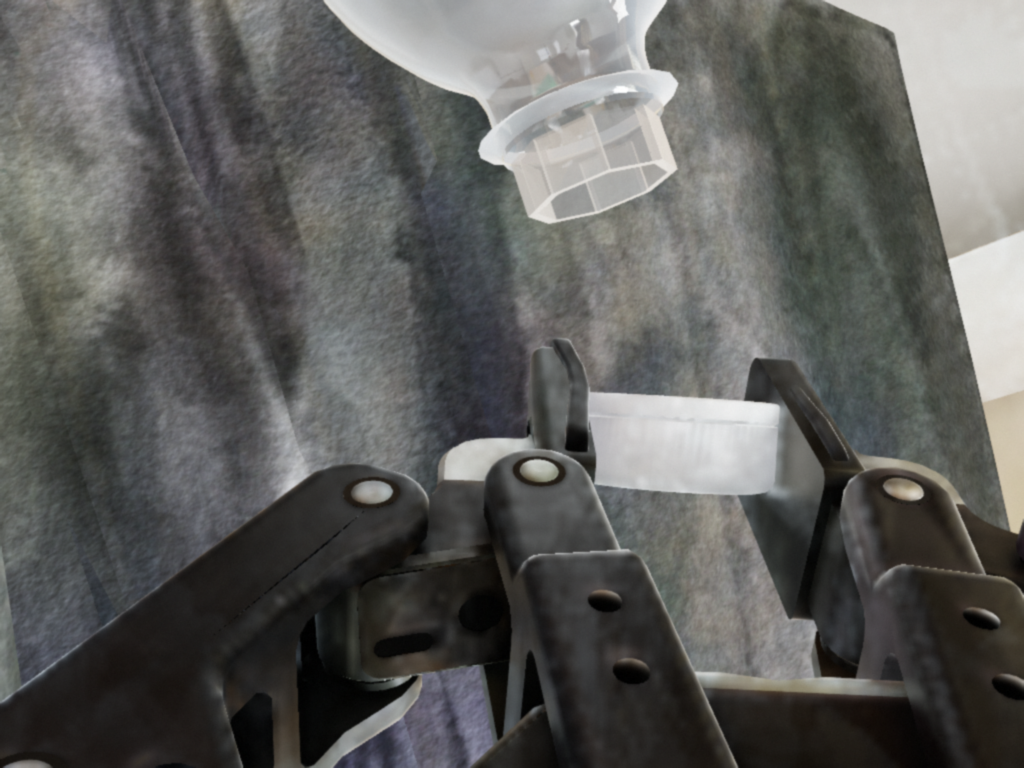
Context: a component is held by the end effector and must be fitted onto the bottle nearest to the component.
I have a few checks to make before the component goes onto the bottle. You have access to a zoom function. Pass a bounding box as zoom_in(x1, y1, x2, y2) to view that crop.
zoom_in(310, 60, 910, 660)
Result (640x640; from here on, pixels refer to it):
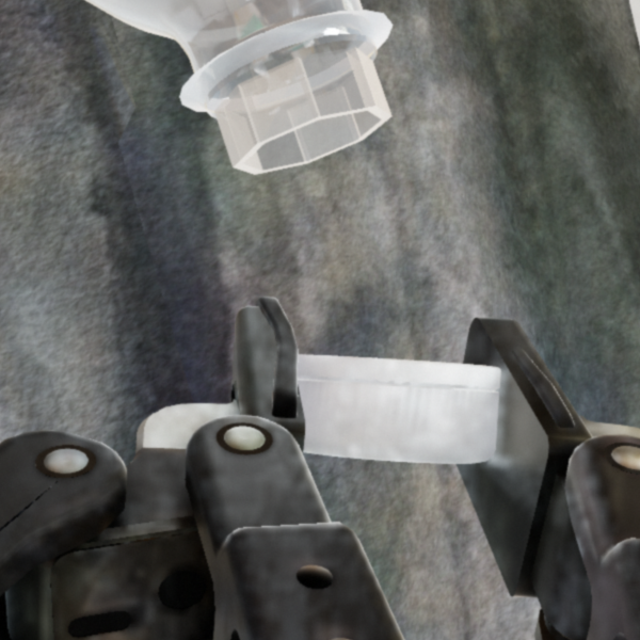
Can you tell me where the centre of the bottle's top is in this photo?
[313, 141]
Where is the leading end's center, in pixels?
[388, 361]
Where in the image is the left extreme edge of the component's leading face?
[280, 354]
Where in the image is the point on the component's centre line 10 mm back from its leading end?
[384, 437]
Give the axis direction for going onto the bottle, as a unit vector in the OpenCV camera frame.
[-0.31, -0.94, 0.11]
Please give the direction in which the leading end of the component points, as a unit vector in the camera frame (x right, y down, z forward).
[0.06, -1.00, 0.02]
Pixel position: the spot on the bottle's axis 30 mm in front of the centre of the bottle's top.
[382, 344]
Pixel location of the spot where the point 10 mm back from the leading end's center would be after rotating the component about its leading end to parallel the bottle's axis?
[413, 433]
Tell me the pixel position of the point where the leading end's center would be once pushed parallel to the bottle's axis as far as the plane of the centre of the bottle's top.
[309, 128]
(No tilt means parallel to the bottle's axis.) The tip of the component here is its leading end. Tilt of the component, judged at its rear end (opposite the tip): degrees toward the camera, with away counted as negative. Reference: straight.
-1.9°
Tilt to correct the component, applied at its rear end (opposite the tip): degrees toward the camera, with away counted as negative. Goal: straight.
1.9°
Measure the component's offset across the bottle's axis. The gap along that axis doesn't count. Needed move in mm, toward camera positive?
-8 mm
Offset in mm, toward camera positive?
8 mm
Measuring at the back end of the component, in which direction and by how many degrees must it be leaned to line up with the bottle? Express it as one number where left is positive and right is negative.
-22.0°
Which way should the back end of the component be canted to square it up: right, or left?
It should be canted right.
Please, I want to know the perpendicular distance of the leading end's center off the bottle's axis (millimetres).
8
